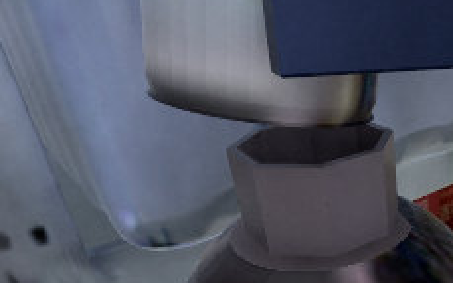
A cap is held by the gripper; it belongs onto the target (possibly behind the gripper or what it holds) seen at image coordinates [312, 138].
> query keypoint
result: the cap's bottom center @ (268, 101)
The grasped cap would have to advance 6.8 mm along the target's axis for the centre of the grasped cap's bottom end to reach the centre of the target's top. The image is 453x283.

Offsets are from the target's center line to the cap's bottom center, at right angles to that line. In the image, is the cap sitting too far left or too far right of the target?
Left
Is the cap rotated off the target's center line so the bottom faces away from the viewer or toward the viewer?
Toward
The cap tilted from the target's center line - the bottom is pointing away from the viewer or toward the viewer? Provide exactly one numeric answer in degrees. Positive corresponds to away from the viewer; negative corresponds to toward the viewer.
-3
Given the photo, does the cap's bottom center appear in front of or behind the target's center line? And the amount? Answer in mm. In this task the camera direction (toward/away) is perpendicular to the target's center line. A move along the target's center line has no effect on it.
1 mm in front
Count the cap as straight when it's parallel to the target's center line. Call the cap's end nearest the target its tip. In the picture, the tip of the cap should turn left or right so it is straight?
right
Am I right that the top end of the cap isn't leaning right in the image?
No
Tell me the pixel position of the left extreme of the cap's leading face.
(148, 87)
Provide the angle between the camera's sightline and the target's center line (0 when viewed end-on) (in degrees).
73
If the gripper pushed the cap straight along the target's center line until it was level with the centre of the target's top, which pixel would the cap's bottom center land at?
(276, 144)
